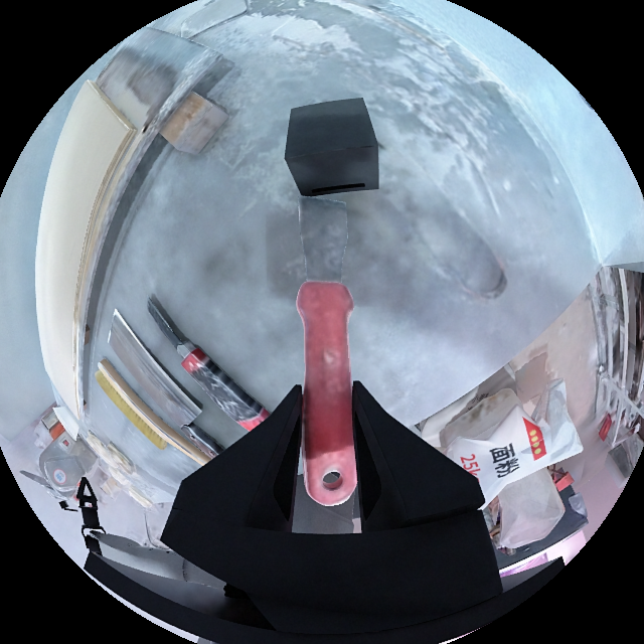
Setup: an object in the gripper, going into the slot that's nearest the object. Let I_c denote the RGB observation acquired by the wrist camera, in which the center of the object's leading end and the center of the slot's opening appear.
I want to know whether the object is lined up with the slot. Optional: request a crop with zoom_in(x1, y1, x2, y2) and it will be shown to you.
zoom_in(240, 140, 460, 360)
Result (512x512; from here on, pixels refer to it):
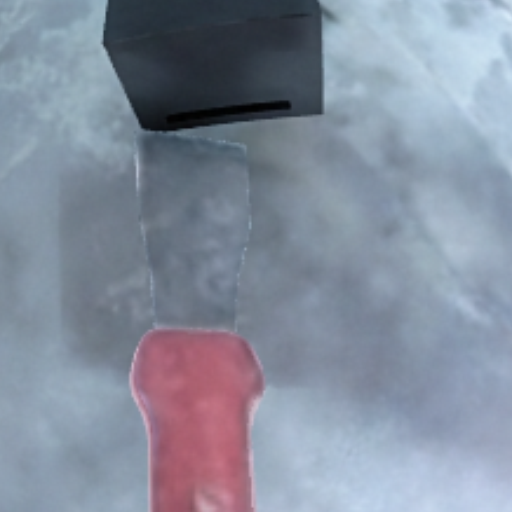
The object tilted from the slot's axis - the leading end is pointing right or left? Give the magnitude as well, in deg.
left, 0.6 deg
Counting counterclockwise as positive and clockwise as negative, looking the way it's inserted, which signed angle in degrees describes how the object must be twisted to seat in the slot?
26.2°
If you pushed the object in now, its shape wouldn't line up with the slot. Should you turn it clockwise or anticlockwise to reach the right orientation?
Turn it anticlockwise.
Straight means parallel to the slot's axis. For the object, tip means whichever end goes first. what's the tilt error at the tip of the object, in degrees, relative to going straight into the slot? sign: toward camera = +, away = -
+2.5°
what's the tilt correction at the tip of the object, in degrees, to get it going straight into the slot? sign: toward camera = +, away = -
-2.5°
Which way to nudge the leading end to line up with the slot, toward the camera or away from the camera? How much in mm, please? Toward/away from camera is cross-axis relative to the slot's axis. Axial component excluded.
toward, 6.0 mm
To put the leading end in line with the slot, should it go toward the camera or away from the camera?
toward
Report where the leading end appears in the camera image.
[191, 136]
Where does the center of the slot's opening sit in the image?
[227, 110]
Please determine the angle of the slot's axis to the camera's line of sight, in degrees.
47.0 deg
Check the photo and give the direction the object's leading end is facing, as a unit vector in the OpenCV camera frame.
[-0.03, -0.99, 0.15]
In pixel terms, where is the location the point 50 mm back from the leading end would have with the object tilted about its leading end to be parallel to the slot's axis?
[195, 312]
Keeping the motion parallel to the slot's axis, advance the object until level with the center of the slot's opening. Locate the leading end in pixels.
[190, 127]
